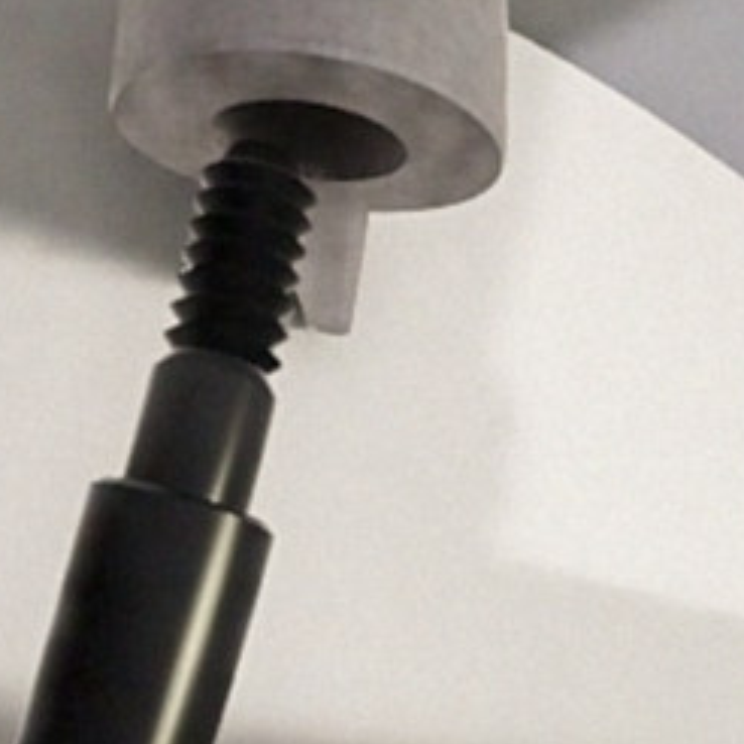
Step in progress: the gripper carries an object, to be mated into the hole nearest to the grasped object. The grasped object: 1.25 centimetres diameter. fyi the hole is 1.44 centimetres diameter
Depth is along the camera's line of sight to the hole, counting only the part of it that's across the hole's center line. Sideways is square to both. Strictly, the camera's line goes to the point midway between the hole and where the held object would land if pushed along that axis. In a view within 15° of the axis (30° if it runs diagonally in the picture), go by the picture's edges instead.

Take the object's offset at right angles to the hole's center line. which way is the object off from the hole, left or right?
left
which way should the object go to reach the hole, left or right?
right
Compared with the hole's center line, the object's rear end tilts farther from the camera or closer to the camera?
Closer
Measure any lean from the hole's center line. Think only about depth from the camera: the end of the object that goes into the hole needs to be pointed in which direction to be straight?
Toward the camera
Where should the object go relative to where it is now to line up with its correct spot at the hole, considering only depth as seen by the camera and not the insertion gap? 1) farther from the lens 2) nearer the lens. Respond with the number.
1
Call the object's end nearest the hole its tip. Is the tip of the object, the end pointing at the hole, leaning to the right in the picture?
Yes
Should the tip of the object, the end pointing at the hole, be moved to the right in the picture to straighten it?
No
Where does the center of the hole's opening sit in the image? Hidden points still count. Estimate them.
(307, 143)
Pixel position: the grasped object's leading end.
(264, 158)
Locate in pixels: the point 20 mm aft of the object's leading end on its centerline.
(202, 428)
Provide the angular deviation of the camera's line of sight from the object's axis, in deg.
64
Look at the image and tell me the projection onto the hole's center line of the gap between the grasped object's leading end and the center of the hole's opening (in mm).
2.7
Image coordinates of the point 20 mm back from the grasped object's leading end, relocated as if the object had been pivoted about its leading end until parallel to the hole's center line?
(231, 438)
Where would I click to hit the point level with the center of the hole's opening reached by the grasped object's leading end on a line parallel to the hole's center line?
(267, 123)
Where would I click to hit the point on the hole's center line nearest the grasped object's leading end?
(304, 177)
